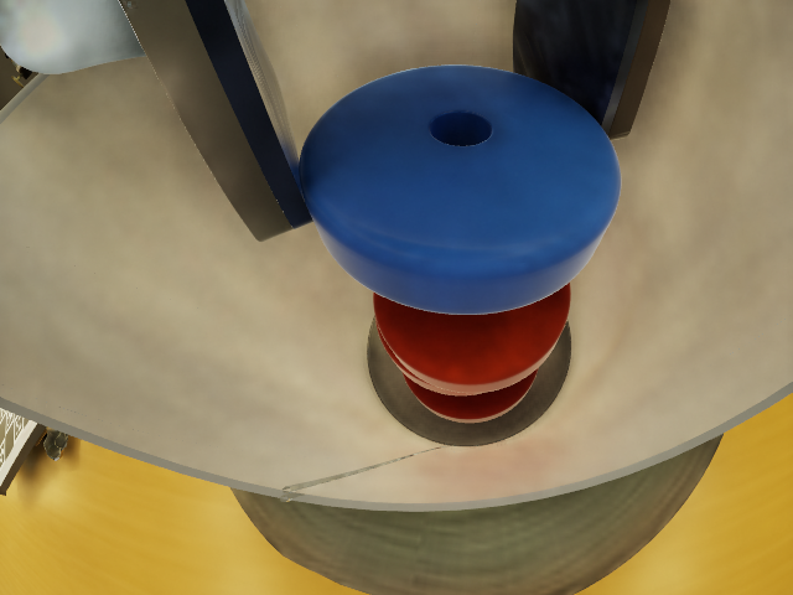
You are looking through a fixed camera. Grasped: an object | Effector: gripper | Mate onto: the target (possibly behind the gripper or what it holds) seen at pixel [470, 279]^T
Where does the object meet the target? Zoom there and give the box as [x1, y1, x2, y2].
[240, 80, 700, 540]
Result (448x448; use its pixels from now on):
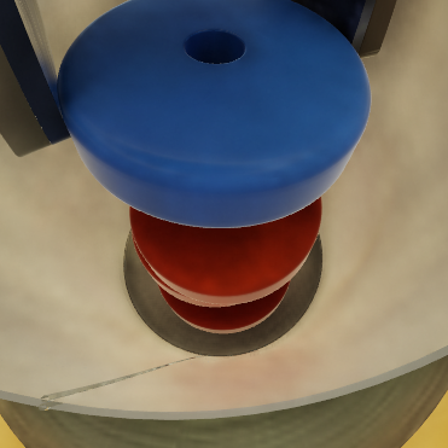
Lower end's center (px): [213, 106]
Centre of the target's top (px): [224, 194]
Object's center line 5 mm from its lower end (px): [214, 77]
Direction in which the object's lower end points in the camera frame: [0.11, 0.48, 0.87]
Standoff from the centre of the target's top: 22.1 mm
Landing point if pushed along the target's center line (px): [223, 192]
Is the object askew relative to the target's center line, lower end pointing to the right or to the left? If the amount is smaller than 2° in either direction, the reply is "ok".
Left
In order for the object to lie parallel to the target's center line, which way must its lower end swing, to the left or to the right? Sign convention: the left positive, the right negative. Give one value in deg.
-6
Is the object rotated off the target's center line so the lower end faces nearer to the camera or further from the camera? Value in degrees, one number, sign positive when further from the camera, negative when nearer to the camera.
0
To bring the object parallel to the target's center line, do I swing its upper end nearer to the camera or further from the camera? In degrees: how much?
0°
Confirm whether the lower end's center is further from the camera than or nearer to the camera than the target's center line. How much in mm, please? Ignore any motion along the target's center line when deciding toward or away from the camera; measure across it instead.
0.5 mm further
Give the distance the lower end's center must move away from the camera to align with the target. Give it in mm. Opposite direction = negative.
-0.5
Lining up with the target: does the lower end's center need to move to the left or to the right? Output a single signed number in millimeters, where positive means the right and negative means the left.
0.1
